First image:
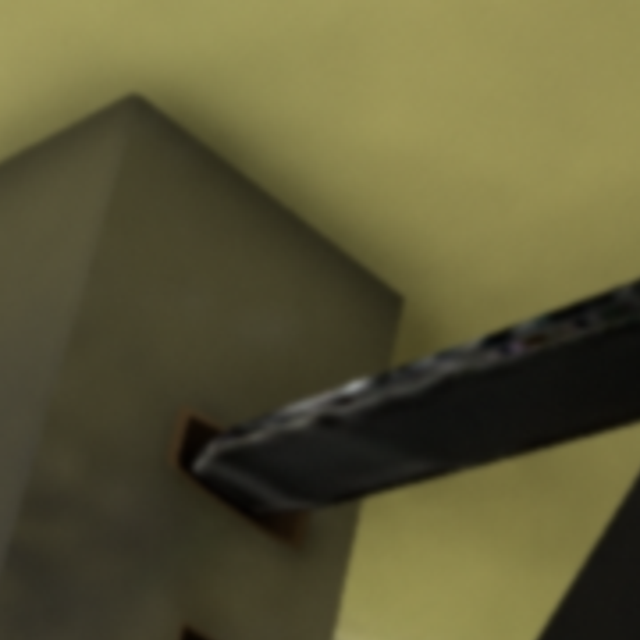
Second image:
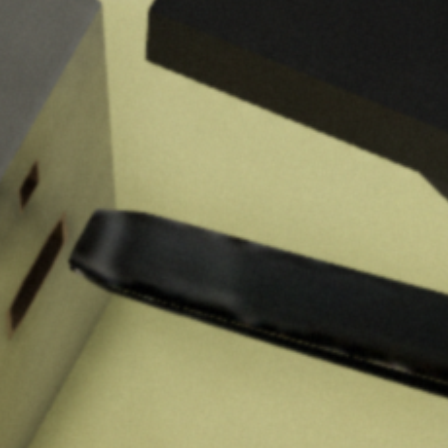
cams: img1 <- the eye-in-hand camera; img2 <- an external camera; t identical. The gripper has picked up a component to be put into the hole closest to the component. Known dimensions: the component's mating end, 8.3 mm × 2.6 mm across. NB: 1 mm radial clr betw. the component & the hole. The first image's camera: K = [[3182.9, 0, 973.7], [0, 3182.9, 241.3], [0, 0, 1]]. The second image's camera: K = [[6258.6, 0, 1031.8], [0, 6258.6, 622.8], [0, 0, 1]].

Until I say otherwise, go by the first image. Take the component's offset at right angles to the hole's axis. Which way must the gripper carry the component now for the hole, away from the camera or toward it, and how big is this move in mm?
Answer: Away from the camera, 4.5 mm.
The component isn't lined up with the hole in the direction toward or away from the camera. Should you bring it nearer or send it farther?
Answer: Farther
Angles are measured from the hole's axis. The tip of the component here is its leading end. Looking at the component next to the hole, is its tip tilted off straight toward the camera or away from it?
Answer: Its tip is tilted off away from the camera.
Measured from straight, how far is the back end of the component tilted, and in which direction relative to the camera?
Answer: 5°, toward the camera
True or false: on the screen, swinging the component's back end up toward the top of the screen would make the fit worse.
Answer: False
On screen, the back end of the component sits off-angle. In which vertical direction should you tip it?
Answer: Up
